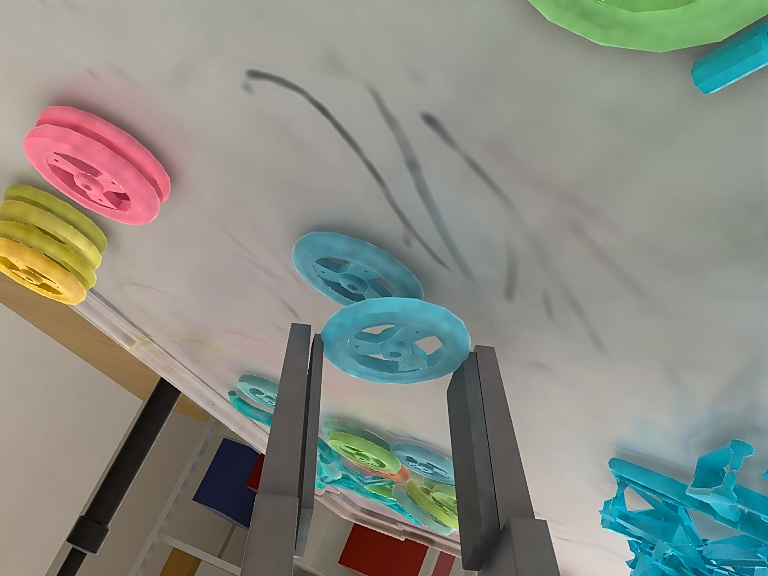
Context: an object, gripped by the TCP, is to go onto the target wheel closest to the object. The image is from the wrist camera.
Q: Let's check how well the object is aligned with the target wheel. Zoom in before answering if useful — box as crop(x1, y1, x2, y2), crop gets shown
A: crop(170, 20, 640, 490)
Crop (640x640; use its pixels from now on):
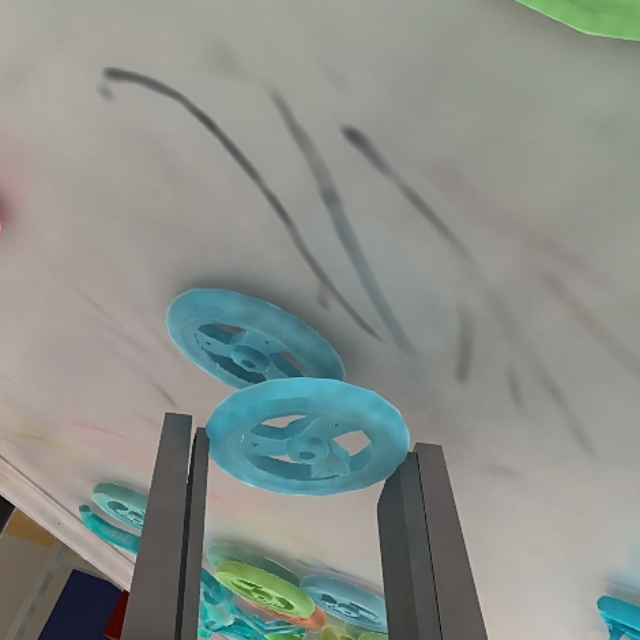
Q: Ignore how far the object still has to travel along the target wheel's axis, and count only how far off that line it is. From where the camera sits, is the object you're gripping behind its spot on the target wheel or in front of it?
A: In front
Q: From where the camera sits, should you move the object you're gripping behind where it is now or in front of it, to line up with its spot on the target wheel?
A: Behind
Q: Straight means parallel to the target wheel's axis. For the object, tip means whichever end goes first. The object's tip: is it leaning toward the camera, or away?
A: away
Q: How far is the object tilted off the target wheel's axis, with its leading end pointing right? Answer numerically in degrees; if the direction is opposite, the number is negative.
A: -18.0
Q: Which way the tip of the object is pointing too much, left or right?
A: It points too much to the left.
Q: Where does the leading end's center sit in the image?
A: (307, 426)
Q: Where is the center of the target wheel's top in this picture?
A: (247, 363)
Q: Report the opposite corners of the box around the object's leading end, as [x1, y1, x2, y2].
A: [207, 371, 406, 473]
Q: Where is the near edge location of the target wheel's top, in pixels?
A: (260, 327)
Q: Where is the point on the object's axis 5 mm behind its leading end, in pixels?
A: (306, 455)
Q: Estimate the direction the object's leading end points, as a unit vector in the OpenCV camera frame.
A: [0.04, -0.83, 0.56]
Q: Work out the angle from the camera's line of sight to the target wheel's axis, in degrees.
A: 68.0°
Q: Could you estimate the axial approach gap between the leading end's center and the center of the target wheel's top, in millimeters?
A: 7.5 mm
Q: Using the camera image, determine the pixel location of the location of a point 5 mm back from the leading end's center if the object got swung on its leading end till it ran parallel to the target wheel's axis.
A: (294, 455)
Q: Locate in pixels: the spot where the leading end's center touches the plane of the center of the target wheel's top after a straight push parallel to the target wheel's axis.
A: (325, 384)
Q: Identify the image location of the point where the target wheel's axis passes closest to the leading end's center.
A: (228, 403)
